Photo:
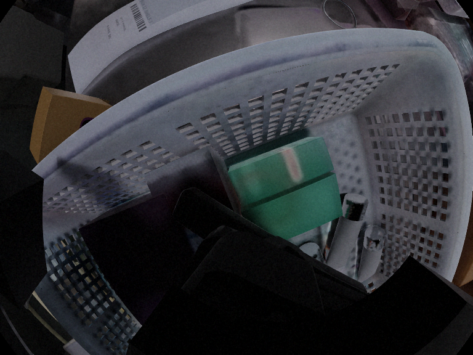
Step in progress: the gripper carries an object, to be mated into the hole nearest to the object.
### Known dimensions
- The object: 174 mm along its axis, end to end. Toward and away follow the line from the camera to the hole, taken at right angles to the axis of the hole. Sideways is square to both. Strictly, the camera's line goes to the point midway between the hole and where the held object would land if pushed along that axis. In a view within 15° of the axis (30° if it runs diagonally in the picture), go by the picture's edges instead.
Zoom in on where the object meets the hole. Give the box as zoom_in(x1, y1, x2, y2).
zoom_in(30, 10, 260, 240)
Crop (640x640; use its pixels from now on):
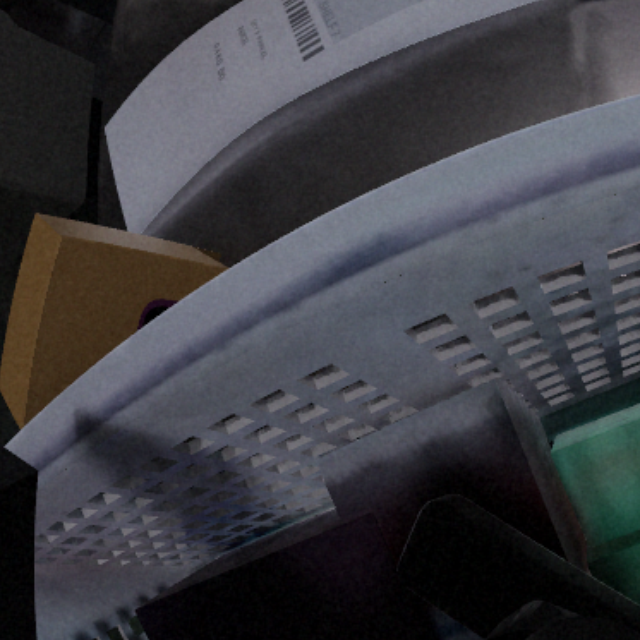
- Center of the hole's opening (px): (159, 343)
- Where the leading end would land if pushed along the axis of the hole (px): (167, 344)
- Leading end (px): (418, 532)
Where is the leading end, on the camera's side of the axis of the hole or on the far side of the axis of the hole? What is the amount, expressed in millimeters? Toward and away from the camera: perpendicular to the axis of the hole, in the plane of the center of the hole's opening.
3.2 mm to the far side
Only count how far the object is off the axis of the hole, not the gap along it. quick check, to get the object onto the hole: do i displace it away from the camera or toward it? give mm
toward the camera, 3.2 mm
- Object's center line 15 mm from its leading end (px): (471, 567)
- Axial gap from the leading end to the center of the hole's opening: 110.5 mm
